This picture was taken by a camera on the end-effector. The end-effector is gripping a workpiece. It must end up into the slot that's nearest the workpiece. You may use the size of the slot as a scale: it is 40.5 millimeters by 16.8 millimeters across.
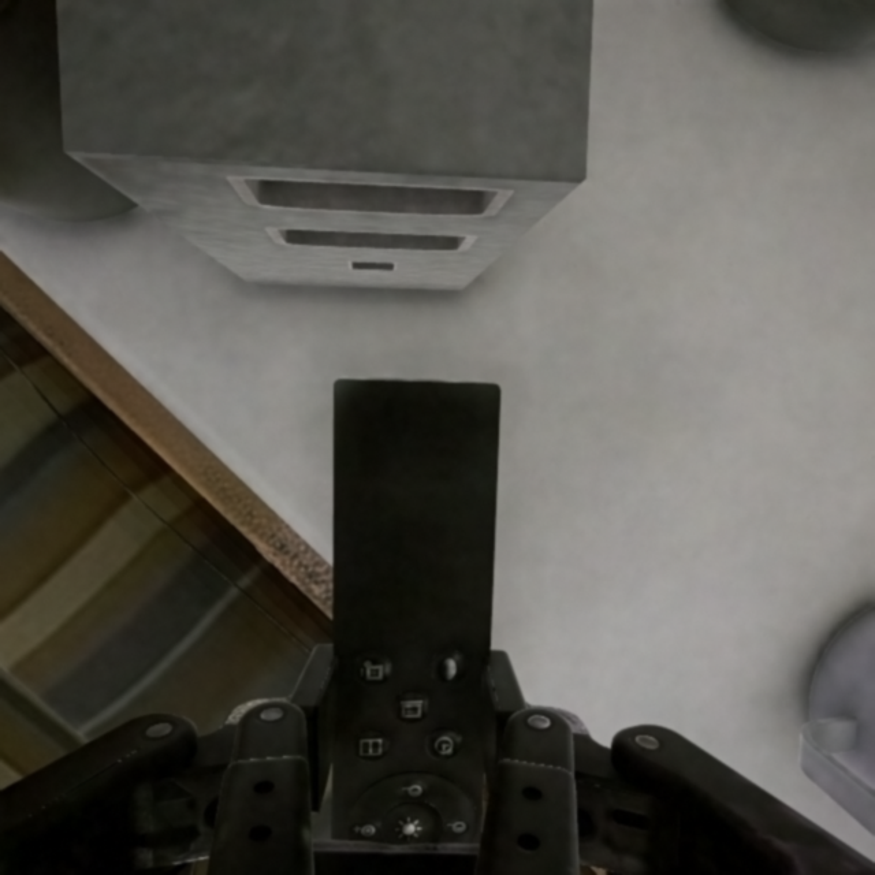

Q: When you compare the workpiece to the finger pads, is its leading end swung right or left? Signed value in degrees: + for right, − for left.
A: 0

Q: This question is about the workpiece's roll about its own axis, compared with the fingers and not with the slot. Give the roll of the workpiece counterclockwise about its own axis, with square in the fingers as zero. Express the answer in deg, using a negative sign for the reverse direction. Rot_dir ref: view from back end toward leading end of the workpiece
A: -5

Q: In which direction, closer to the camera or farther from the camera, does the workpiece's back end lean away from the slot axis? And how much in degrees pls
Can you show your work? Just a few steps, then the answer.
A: Leading end at (416, 379)
50 mm back along its center line: (411, 577)
If it were straight, that would be at (414, 580)
The difference has a component of 2.5 px farther from the camera
At about 1.35 px/mm, that's 2.5 / 1.35 = 1.9 mm
Its back end leans asin(1.9 / 50) = 2° that way, so its leading end points closer to the camera
=> Farther, 2°

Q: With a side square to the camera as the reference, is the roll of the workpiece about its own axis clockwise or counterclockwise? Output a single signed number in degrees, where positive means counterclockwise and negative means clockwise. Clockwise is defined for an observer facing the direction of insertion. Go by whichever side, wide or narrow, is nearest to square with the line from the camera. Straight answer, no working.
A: -3

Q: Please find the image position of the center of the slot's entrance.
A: (373, 240)

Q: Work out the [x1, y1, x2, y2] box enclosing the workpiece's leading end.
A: [333, 375, 501, 383]

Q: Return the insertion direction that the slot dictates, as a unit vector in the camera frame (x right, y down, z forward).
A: [0.02, -0.99, -0.11]

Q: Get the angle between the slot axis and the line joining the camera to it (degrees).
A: 78°

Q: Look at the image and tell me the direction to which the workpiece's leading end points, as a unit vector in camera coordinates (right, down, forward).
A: [0.03, -0.99, -0.14]

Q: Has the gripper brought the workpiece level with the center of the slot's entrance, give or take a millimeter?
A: No

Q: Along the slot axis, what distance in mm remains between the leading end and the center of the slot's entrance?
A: 31.3 mm

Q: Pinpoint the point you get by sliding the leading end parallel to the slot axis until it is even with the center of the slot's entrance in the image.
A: (418, 246)

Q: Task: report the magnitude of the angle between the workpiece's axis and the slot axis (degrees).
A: 2°
